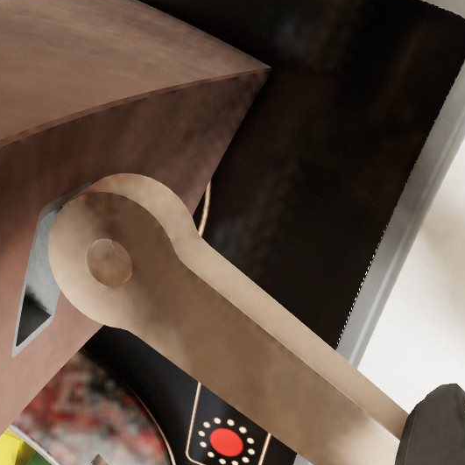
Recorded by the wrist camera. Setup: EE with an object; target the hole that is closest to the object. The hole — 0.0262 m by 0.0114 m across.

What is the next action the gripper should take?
Tilt the object's rear end 6 deg up in the image and 10 deg closer to the camera, pivoting on its leading end. Move the object 9.9 mm down in the image and 7.5 mm farther from the camera. Then guide it straight in.
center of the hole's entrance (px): (46, 272)
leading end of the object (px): (67, 209)
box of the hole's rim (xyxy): [15, 192, 86, 348]
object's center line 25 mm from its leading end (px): (189, 305)
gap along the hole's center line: 0.5 mm
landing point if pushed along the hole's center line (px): (64, 207)
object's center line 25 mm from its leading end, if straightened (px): (199, 287)
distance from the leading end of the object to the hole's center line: 12.4 mm
